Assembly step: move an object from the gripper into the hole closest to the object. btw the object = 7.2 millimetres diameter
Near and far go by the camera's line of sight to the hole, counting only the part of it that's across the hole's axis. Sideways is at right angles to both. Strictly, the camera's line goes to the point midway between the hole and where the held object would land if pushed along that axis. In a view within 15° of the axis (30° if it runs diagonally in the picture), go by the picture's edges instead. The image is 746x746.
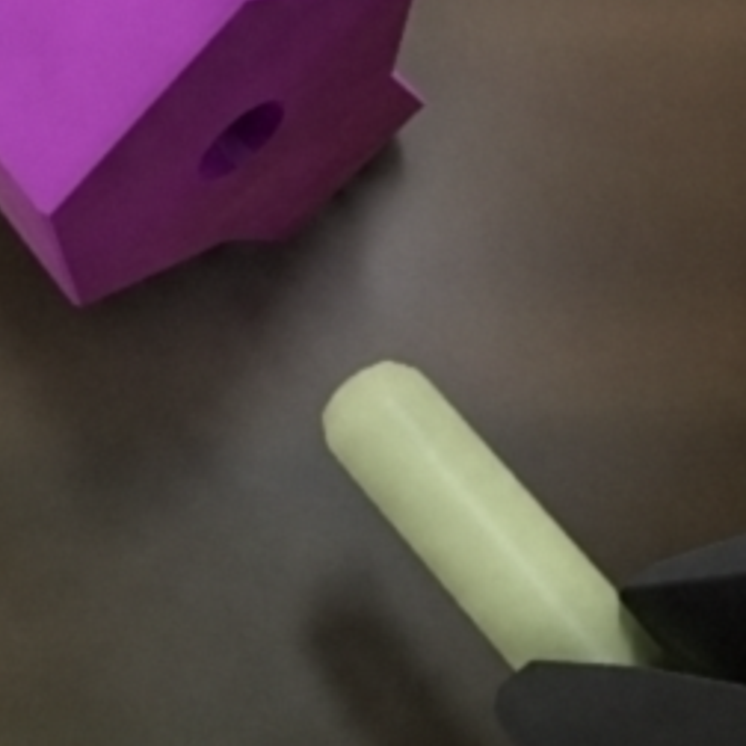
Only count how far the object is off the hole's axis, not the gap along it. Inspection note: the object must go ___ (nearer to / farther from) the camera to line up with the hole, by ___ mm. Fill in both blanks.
Farther from, 3.1 mm

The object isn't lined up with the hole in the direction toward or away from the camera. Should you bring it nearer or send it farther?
Farther

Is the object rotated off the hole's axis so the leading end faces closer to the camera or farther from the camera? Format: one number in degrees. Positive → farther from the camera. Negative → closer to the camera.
6

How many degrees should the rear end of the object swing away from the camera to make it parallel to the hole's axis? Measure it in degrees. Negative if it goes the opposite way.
6
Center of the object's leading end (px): (351, 384)
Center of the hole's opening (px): (241, 141)
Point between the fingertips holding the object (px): (637, 725)
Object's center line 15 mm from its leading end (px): (523, 582)
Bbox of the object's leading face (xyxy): [309, 348, 393, 418]
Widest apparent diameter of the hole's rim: 115 px
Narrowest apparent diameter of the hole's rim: 39 px
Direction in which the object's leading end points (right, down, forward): [-0.56, -0.70, 0.45]
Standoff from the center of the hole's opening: 18.2 mm
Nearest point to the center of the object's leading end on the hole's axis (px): (418, 337)
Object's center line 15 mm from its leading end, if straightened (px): (522, 583)
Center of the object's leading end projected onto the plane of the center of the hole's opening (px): (175, 178)
